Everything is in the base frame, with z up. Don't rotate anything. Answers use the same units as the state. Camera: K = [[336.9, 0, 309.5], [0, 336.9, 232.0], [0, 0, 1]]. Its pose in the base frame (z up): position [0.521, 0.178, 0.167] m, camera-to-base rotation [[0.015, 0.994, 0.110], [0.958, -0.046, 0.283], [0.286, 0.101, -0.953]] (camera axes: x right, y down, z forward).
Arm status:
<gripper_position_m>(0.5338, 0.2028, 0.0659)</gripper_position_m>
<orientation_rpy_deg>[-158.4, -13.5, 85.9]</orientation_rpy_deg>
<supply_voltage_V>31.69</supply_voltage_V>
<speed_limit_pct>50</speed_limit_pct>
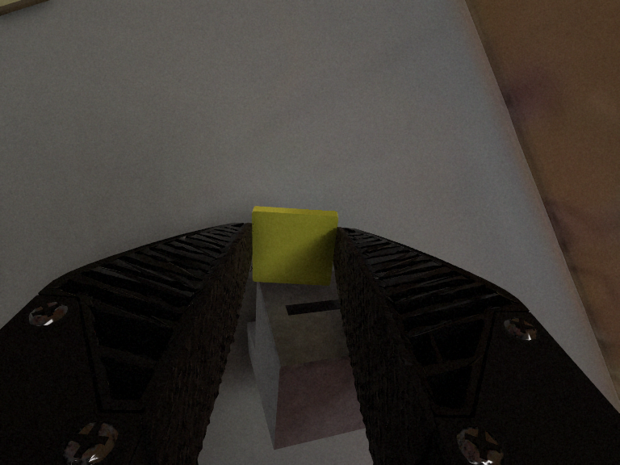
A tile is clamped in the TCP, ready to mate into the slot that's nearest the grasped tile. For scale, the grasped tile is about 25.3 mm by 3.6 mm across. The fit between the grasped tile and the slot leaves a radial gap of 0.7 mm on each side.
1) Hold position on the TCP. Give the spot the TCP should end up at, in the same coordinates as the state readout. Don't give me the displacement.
(0.5338, 0.2028, 0.0659)

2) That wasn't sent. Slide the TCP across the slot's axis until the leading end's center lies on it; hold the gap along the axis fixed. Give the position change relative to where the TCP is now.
(0.0022, 0.0108, 0.0054)
